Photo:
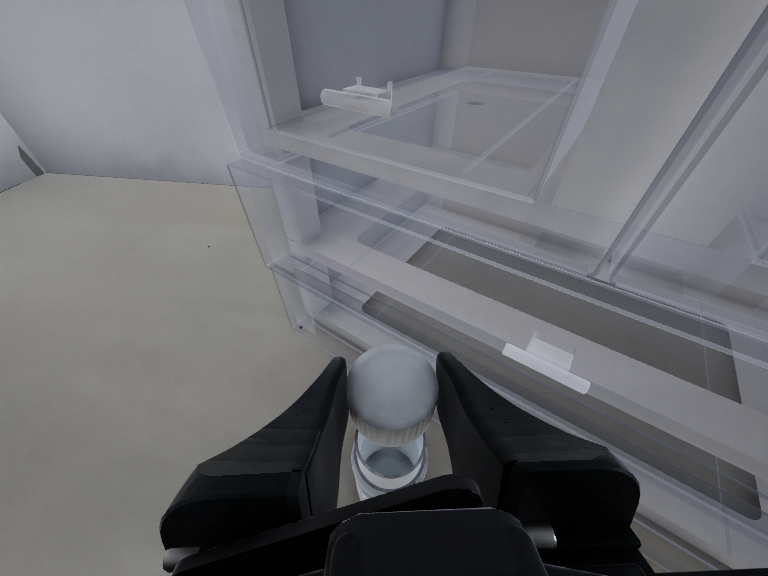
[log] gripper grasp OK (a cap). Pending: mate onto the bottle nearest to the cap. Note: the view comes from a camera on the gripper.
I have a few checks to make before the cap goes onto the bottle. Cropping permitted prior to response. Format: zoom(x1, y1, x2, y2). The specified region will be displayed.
zoom(270, 340, 470, 540)
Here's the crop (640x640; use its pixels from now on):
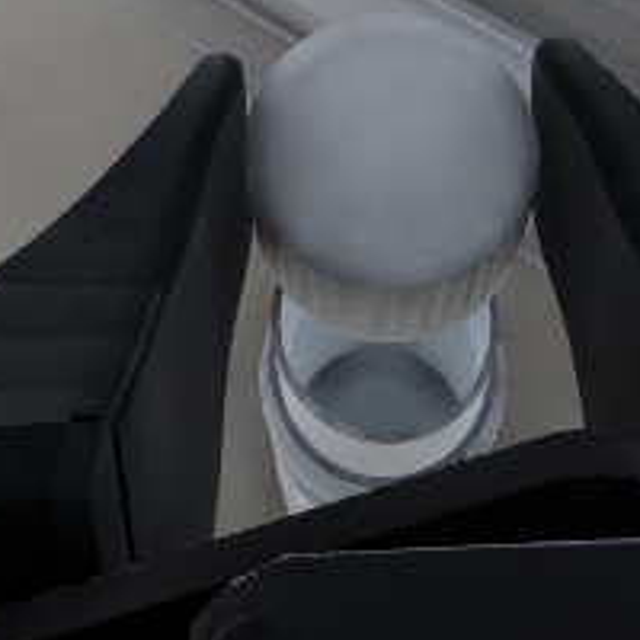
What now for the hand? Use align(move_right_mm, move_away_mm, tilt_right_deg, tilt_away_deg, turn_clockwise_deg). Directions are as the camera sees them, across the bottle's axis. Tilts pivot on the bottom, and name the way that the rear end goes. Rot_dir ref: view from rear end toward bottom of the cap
align(0.4, -9.7, 0, 1, 0)
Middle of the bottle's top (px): (385, 312)
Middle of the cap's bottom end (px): (388, 199)
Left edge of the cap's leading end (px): (255, 190)
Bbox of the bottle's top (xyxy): [270, 201, 500, 444]
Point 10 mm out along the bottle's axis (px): (386, 283)
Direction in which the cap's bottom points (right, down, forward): [0.00, 0.71, 0.70]
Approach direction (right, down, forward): [-0.01, 0.72, 0.69]
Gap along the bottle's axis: 12.6 mm
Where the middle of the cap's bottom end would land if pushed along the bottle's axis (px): (386, 240)
